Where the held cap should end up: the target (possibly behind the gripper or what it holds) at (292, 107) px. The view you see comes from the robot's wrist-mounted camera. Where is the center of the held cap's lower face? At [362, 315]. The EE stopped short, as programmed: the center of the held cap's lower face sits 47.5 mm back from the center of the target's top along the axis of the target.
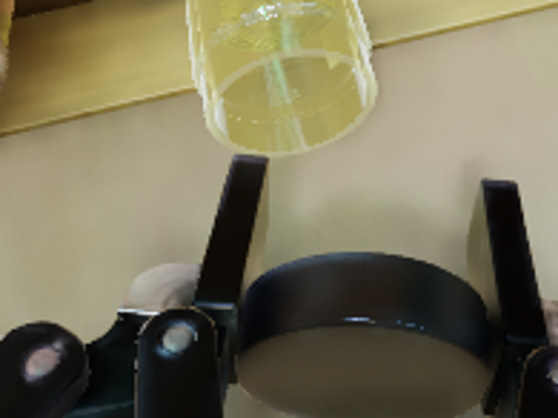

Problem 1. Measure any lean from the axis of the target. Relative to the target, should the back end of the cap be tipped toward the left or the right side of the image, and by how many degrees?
Toward the right side, 14 degrees

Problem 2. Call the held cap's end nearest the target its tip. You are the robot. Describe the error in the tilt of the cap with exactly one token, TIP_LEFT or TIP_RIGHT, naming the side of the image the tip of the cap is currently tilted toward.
TIP_RIGHT

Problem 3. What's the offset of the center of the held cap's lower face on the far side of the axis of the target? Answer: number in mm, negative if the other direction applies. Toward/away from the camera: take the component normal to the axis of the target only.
2.1

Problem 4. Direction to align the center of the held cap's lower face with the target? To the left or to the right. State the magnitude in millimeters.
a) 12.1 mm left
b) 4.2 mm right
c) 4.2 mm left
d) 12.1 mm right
c

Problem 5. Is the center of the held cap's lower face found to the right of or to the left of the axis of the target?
Right

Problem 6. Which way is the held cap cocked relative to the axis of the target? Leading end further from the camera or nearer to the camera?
Further

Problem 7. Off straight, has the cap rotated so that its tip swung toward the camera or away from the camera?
Away from the camera

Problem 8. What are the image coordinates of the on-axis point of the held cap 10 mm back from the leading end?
[362, 371]

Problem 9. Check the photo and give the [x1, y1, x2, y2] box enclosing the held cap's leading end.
[242, 250, 486, 367]

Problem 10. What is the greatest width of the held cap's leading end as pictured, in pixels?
245

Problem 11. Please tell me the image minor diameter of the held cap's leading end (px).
117

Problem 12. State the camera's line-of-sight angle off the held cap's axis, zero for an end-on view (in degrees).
64

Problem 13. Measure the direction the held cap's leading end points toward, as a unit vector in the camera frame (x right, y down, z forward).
[0.06, -0.69, 0.72]

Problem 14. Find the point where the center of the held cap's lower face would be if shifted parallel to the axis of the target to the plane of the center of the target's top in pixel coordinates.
[312, 108]

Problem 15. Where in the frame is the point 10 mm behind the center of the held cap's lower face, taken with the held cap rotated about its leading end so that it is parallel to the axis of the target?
[376, 372]

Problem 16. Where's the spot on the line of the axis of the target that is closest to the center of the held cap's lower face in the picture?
[339, 317]

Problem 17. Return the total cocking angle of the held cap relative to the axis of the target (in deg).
16
